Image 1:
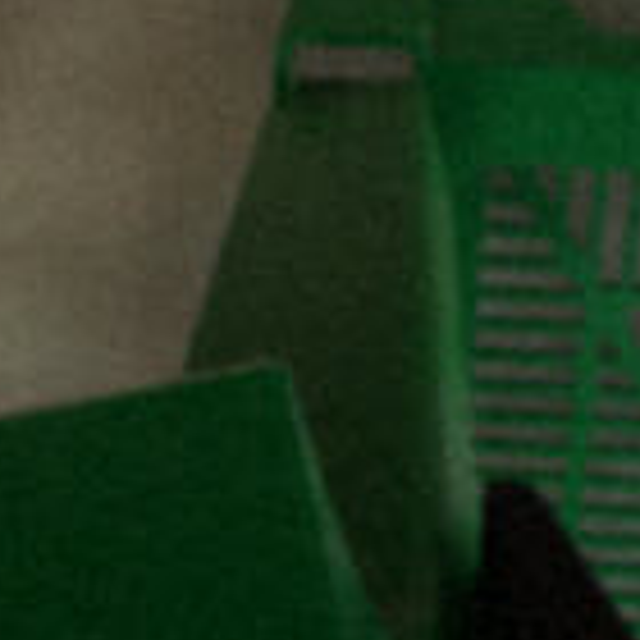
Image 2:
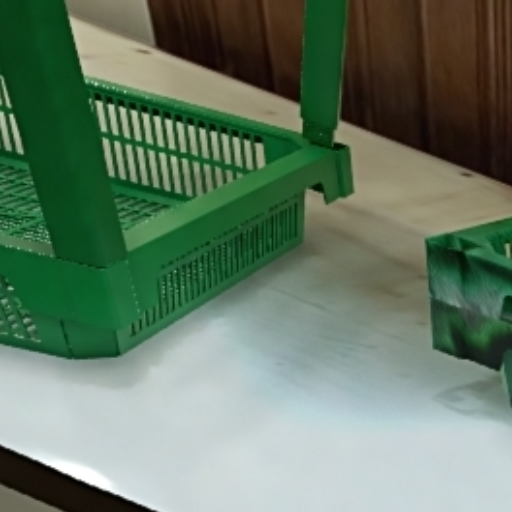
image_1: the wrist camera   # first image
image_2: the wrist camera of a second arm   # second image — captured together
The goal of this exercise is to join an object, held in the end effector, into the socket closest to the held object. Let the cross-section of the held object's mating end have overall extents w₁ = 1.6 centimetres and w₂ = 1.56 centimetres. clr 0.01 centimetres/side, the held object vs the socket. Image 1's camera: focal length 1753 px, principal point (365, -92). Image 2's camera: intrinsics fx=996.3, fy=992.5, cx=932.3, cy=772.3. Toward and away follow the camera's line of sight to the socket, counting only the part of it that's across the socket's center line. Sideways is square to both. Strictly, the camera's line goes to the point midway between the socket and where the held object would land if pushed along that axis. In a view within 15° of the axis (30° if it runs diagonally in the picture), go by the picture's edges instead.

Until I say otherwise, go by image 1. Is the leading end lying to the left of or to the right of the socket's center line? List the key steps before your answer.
Leading end at (363, 147), socket at (349, 106)
Gap along the axis ≈ 2.0 mm
Pushed straight in, it lands at (363, 139)
Its miss has a component of 17.4 px to the right
Scale that way ≈ 8.01 px/mm
Offset = 17.4 / 8.01 = 2.2 mm
So: Right
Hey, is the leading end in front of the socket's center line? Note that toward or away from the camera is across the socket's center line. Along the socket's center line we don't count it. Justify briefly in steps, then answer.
Image 1: leading end at (363, 147), socket at (349, 106)
Image 2: leading end at (318, 139), socket at (328, 144)
Let g be the gap along the axis, d the offset away from image 1's camera, and s the offset to the right in image 1
s ≈ 2.2 mm
In image 1 it looks 4.8 mm out along the axis: 0.42 g + 0.91 d - 0.01 s = 4.8
In image 2 it looks 1.9 mm out along the axis: 0.97 g + 0.1 d - 0.23 s = 1.9
Solving: g = 2.0 mm, d = 4.4 mm
So: No
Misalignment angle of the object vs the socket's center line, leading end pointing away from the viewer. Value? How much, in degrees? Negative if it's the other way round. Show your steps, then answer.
If it were straight, the object would be seen about 26° from end-on
It's seen about 15° from end-on
Its back end leans 26 - 15 = 11° toward the viewer, so its leading end points away from the viewer
So: +11
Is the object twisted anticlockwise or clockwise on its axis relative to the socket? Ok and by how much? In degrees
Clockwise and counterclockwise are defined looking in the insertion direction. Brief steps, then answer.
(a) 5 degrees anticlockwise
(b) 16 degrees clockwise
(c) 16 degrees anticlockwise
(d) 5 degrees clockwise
Across its leading end, its midline runs from (302, 159) to (424, 134)
Matched to the socket, that would run from (300, 143) to (426, 151)
So it's rolled about 16° anticlockwise
So: c
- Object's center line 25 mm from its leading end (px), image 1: (357, 208)
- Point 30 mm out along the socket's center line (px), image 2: (321, 87)
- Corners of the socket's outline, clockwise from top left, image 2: (308, 143), (319, 137), (347, 145), (337, 150)
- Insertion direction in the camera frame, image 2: [-0.25, 0.72, 0.64]
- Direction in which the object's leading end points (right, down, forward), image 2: [-0.43, 0.68, 0.59]
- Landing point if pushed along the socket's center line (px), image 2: (318, 142)
